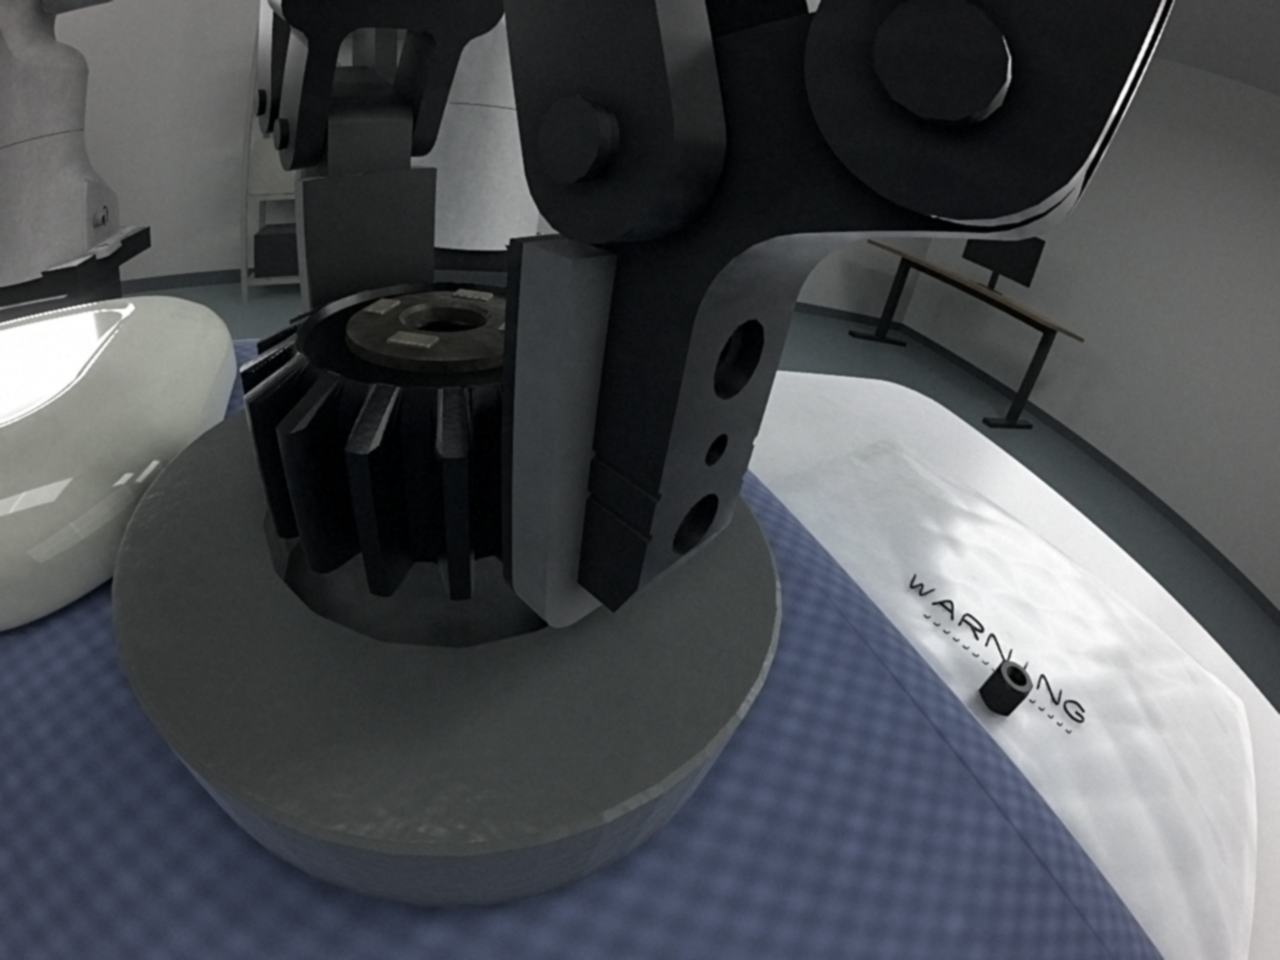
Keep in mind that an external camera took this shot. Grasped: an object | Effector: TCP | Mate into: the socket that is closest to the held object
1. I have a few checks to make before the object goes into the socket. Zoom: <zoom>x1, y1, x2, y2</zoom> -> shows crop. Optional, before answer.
<zoom>70, 190, 720, 840</zoom>
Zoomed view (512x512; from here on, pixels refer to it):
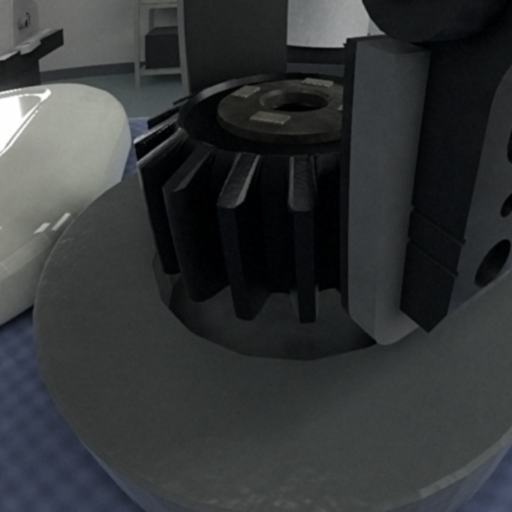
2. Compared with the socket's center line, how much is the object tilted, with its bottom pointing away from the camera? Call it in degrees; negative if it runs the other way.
1
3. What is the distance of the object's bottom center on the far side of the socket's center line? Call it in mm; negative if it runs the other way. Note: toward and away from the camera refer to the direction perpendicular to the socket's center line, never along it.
0.7
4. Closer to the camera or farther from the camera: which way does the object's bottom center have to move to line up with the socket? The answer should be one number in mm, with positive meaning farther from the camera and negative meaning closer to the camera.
-0.7
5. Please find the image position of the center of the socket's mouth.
[295, 244]
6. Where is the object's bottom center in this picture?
[295, 218]
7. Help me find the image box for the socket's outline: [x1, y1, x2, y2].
[153, 176, 436, 360]
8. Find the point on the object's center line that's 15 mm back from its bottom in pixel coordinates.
[294, 142]
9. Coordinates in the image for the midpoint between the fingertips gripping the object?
[304, 191]
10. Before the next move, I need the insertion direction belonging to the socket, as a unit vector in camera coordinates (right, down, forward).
[-0.21, 0.82, 0.53]
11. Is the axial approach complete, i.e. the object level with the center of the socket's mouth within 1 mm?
no
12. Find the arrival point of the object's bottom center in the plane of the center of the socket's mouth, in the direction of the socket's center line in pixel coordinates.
[295, 242]
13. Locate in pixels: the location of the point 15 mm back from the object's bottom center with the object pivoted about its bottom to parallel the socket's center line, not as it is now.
[298, 142]
